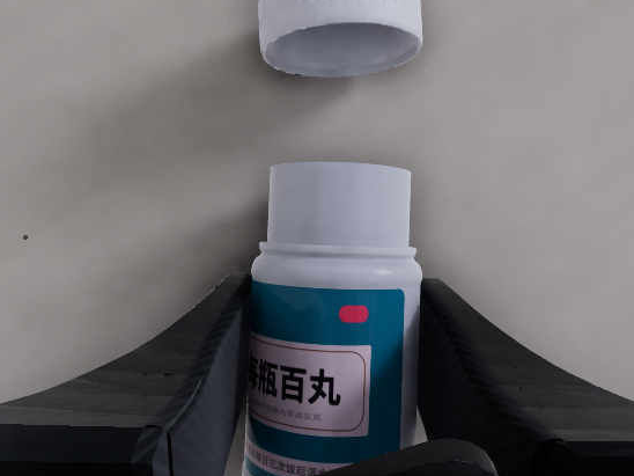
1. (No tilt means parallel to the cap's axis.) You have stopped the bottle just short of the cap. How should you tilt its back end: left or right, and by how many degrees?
Right, 5°

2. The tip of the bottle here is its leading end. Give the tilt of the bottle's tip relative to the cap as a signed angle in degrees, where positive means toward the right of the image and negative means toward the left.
+5°

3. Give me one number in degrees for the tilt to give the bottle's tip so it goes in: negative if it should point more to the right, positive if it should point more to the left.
+5°

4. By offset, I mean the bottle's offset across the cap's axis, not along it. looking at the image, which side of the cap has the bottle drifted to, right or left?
left

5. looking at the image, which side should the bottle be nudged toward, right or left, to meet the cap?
right
